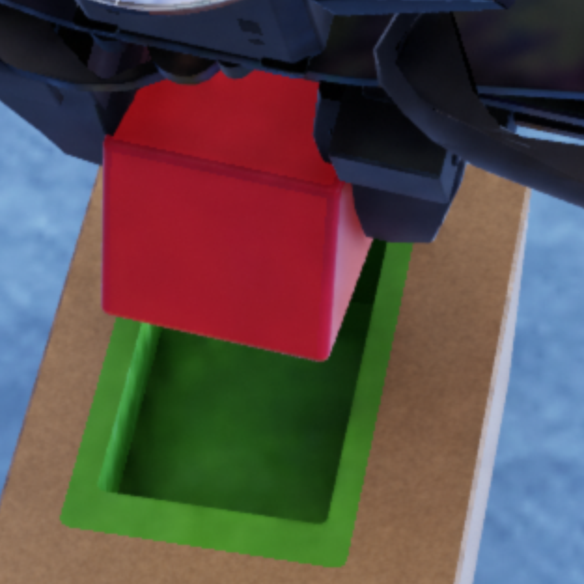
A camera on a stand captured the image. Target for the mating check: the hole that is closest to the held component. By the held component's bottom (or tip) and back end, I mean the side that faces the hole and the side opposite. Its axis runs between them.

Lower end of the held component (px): [275, 184]
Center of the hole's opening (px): [250, 347]
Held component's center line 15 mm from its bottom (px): [279, 98]
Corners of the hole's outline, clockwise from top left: [180, 183], [393, 214], [326, 525], [95, 490]
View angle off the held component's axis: 47°
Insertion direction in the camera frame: [-0.05, 0.72, 0.69]
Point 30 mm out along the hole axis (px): [259, 182]
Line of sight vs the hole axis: 46°
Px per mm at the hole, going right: 7.4
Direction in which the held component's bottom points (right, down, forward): [-0.04, 0.71, 0.71]
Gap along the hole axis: 29.7 mm
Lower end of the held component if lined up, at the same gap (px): [259, 184]
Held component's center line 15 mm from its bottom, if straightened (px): [280, 96]
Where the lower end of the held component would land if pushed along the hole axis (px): [265, 347]
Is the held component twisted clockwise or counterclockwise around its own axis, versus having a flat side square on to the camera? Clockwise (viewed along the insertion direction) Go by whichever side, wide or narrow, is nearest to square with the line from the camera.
Clockwise
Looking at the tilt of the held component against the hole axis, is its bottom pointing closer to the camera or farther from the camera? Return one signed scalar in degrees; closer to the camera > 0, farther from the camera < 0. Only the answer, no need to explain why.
-1
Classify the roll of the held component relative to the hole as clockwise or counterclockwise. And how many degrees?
Clockwise, 6°
